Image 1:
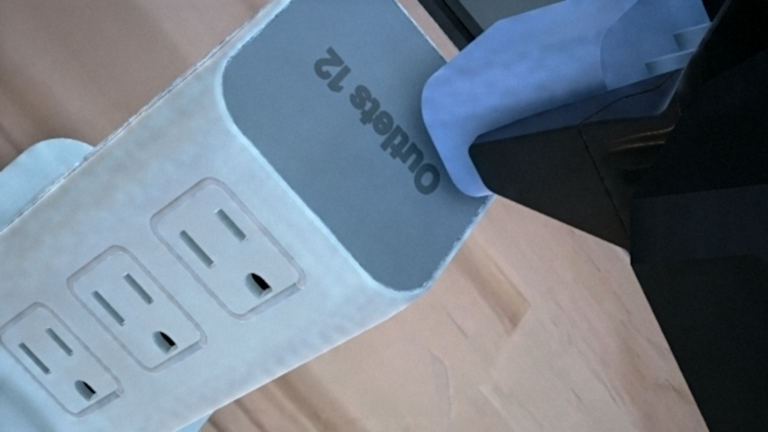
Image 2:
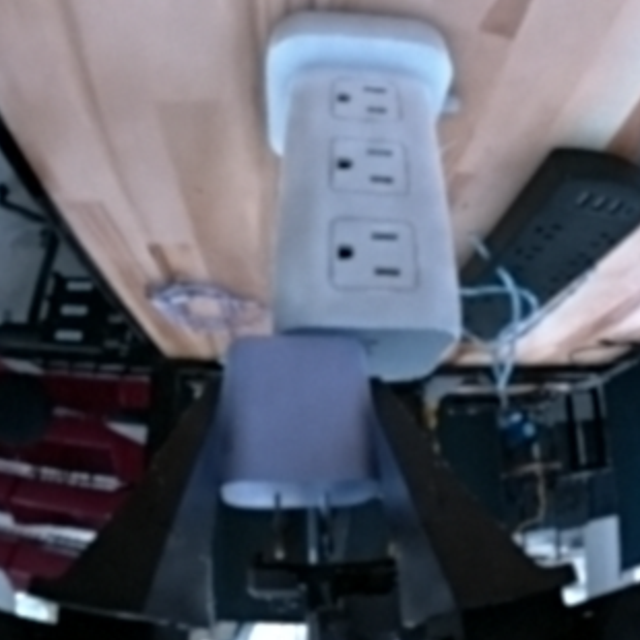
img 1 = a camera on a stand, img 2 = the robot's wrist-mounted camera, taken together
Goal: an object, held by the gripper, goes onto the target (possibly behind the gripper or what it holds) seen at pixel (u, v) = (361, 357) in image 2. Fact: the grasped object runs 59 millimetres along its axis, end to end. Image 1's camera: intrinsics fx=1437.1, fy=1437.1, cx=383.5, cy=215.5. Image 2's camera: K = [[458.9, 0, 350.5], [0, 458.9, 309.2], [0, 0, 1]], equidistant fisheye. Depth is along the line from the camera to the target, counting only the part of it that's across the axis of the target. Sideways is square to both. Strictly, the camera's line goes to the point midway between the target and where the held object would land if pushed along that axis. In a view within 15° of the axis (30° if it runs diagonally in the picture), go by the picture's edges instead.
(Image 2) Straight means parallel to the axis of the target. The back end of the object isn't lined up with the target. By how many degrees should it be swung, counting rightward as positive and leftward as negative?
-4°
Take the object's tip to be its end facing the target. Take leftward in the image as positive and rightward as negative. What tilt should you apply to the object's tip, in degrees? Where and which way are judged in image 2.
-4°
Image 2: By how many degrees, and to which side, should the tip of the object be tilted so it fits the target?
4° to the right
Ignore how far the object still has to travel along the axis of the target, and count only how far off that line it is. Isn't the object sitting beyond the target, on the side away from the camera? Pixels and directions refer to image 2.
No
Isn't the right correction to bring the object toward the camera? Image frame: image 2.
No
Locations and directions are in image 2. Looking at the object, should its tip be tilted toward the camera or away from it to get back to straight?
toward
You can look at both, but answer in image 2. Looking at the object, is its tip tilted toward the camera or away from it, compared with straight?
away
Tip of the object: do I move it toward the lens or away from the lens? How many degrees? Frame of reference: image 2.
Toward the lens, 14°
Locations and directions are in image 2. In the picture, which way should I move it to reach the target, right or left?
right
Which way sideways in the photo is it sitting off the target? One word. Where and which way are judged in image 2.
left
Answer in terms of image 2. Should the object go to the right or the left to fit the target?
It should go to the right.
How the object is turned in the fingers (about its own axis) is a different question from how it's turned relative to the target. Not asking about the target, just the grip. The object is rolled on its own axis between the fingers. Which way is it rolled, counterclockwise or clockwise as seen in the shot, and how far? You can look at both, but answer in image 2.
Clockwise, 7°
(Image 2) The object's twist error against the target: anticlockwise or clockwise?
The twist error is clockwise.
